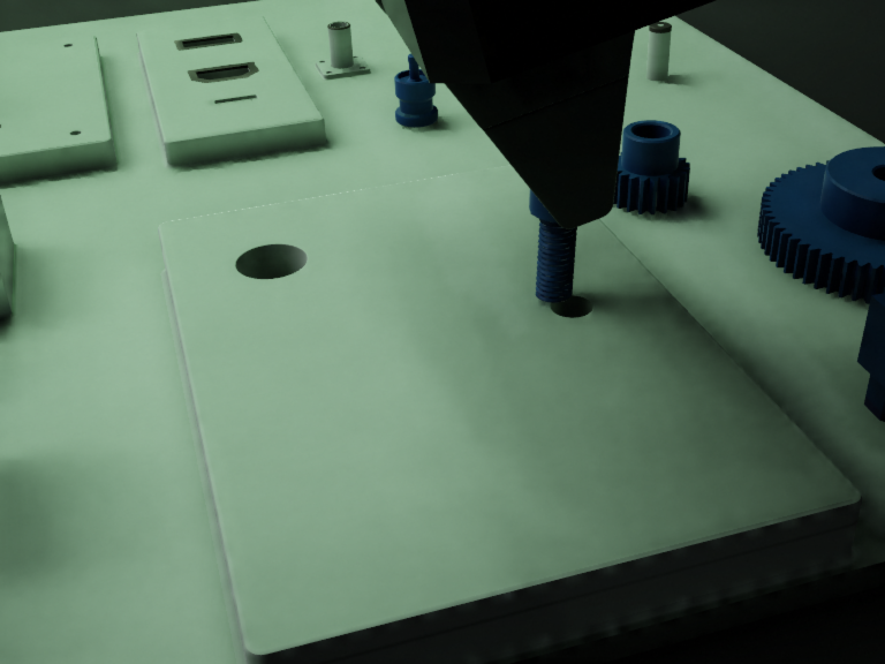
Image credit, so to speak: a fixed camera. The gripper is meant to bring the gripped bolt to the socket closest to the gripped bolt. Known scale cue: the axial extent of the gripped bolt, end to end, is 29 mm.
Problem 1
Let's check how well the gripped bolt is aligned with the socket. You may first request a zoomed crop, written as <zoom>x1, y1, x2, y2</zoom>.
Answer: <zoom>490, 220, 620, 350</zoom>
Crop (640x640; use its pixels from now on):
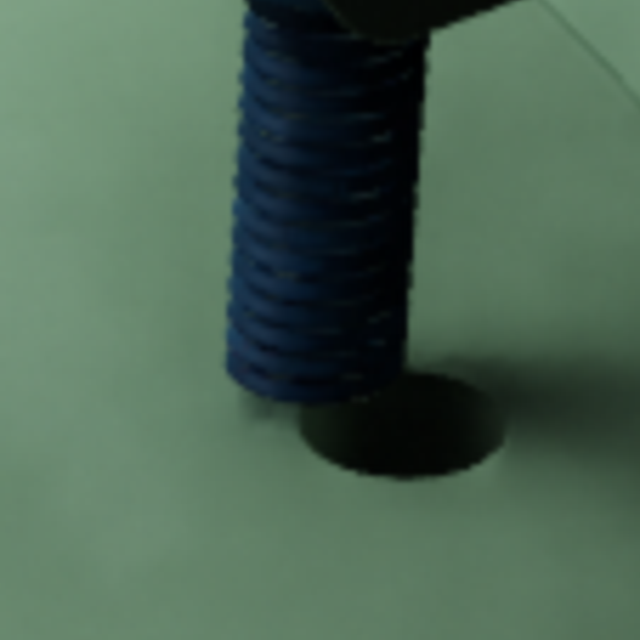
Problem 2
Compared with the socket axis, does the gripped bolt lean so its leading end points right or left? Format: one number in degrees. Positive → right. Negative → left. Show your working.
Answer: Leading end at (314, 361)
10 mm back along its center line: (325, 164)
If it were straight, that would be at (318, 165)
The difference has a component of 7.1 px right
At about 22.93 px/mm, that's 7.1 / 22.93 = 0.3 mm
Its upper end leans asin(0.3 / 10) = 2° that way, so its leading end points left
Answer: -2
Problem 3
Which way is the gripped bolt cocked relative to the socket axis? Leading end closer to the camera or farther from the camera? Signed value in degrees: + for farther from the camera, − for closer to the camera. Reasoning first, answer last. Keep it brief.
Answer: Leading end at (314, 361)
10 mm back along its center line: (325, 164)
If it were straight, that would be at (318, 165)
The difference has a component of 1.1 px farther from the camera
At about 11.06 px/mm, that's 1.1 / 11.06 = 0.1 mm
Its upper end leans asin(0.1 / 10) = 1° that way, so its leading end points closer to the camera
Answer: -1
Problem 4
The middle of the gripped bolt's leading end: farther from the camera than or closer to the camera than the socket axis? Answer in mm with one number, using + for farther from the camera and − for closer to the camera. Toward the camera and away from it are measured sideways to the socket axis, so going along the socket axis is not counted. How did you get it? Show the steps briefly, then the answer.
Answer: Leading end at (314, 361), socket at (403, 422)
Gap along the axis ≈ 1.1 mm
Pushed straight in, it lands at (314, 383)
Its miss has a component of 36.8 px farther from the camera
Scale that way ≈ 11.65 px/mm
Offset = 36.8 / 11.65 = 3.2 mm
Answer: 3.2
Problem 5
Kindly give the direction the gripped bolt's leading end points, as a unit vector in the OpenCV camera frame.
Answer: [0.00, 0.84, 0.54]
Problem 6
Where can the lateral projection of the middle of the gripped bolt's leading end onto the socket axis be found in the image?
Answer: (404, 400)
